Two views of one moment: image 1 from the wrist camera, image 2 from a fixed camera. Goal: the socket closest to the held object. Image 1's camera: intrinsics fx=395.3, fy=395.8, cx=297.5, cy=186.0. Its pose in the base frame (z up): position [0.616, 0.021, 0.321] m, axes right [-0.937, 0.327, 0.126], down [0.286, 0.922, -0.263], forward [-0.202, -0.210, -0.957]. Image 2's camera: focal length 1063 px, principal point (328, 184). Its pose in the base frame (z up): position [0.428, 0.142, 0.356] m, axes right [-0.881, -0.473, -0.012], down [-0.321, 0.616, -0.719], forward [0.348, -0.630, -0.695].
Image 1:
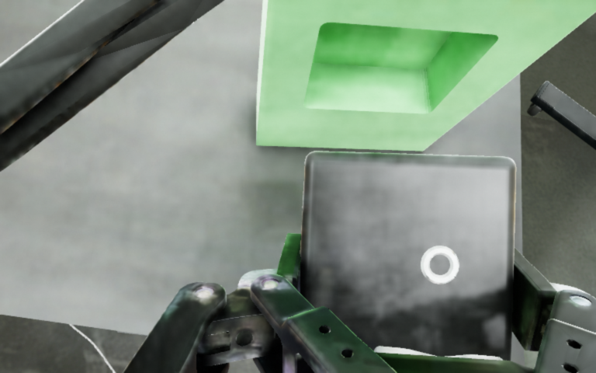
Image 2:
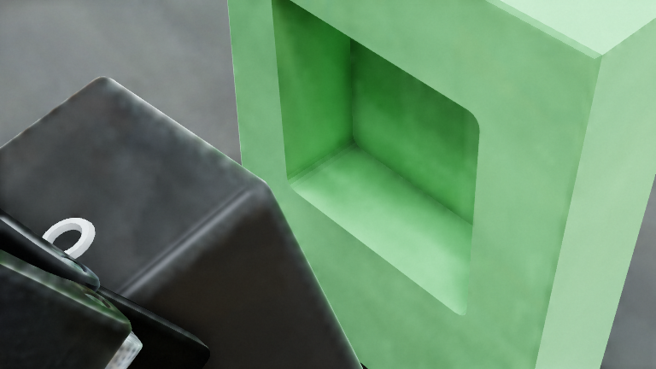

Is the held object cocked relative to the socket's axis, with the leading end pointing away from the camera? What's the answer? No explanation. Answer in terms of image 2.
No

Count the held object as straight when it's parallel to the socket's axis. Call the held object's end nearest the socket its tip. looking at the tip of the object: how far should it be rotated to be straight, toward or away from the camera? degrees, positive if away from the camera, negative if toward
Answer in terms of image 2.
+11°

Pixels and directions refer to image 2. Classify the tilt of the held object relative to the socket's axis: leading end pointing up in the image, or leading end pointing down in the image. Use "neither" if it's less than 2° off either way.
Up

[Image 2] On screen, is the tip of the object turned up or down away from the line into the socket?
up

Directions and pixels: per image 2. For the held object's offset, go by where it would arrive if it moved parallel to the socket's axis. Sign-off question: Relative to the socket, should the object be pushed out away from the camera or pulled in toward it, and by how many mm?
Out away from the camera, 4.0 mm

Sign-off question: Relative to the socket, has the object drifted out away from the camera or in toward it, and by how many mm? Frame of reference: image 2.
In toward the camera, 4.0 mm

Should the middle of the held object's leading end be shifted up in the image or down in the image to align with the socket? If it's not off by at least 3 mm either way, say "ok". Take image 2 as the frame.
Down

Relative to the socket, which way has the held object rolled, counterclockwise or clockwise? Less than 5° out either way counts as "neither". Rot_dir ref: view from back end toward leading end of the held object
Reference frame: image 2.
Counterclockwise
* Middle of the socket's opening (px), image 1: (386, 77)
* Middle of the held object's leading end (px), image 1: (396, 163)
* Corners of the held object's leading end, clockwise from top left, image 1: (308, 149), (524, 156), (456, 173), (313, 169)
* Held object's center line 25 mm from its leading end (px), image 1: (394, 221)
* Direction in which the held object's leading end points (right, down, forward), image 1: [0.04, -1.00, 0.05]
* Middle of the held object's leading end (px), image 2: (237, 223)
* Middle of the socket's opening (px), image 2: (369, 157)
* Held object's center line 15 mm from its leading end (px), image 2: (191, 260)
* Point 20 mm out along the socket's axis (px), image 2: (316, 192)
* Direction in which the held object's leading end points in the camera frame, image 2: [0.73, -0.61, 0.31]
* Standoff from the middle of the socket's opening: 46.1 mm
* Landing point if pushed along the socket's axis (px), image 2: (366, 138)
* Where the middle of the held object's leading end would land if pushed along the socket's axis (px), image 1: (388, 70)

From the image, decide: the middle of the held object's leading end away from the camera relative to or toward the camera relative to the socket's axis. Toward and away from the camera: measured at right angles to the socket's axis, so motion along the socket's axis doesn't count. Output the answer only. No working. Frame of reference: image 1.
Toward

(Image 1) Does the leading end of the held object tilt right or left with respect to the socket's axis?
Right

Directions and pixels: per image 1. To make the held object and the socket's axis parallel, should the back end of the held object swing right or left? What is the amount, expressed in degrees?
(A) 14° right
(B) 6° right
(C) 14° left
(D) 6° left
B

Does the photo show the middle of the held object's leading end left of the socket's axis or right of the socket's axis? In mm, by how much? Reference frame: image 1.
1.1 mm right
